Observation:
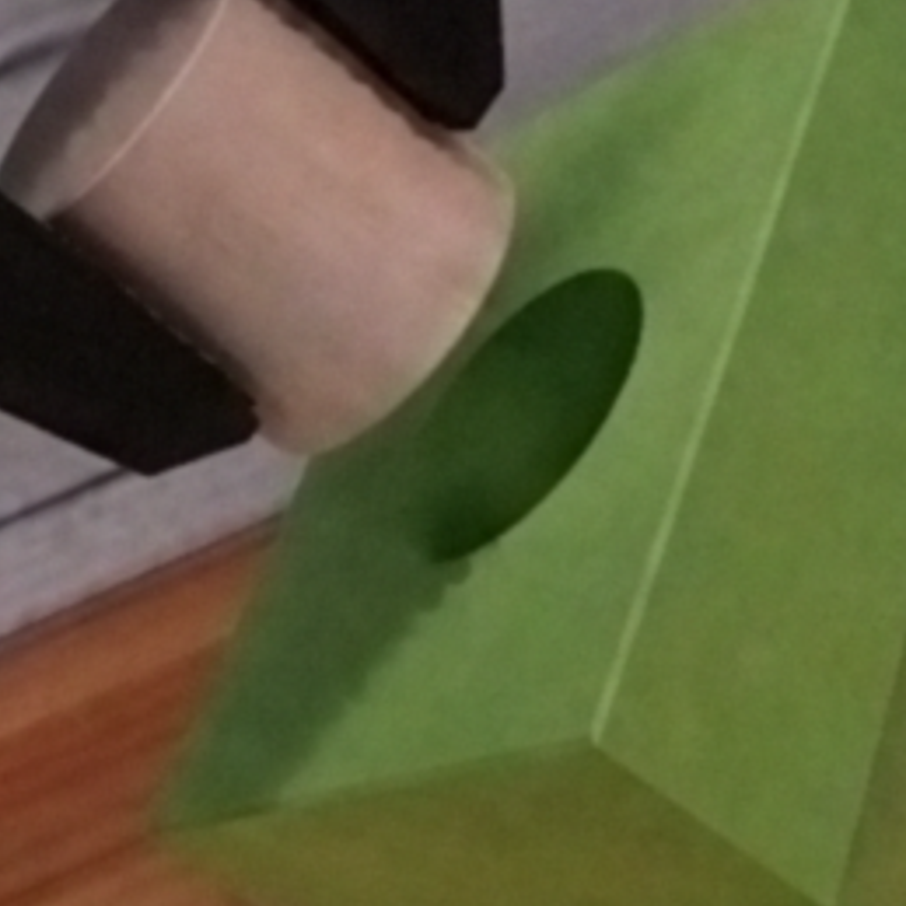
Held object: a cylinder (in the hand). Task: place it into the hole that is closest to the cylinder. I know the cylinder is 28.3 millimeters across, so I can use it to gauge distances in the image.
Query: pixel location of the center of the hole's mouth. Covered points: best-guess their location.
(514, 413)
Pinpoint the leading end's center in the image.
(388, 309)
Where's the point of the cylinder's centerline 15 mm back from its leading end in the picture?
(248, 196)
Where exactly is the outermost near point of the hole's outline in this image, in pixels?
(577, 461)
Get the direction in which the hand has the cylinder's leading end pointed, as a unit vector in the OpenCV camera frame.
[0.72, 0.55, 0.44]
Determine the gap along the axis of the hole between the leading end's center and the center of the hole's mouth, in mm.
15.2 mm
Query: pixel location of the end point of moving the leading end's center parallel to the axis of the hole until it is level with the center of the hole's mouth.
(525, 416)
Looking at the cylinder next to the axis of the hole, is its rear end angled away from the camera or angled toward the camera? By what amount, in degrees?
toward, 4 degrees
